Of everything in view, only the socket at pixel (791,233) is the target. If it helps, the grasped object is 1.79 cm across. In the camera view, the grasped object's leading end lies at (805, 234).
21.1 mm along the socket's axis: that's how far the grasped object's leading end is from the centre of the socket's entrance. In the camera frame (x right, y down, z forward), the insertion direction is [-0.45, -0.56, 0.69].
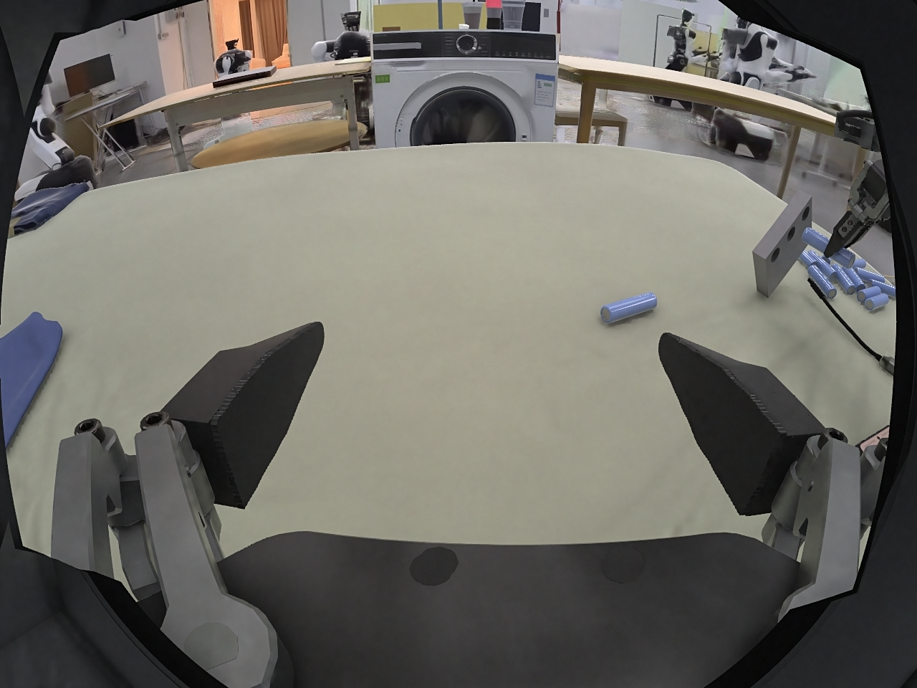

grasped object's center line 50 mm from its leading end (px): (841, 255)
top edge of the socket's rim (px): (794, 226)
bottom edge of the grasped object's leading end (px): (802, 241)
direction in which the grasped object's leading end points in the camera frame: [-0.34, -0.56, 0.75]
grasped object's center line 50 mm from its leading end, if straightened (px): (842, 256)
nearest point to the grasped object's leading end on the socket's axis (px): (805, 242)
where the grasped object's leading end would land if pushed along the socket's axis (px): (790, 225)

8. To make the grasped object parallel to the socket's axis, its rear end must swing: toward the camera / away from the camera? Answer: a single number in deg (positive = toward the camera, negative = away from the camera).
-7.3

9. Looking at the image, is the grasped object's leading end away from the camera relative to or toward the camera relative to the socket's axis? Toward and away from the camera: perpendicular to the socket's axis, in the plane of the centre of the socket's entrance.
toward

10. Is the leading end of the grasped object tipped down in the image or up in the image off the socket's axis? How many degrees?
down, 0.2 deg
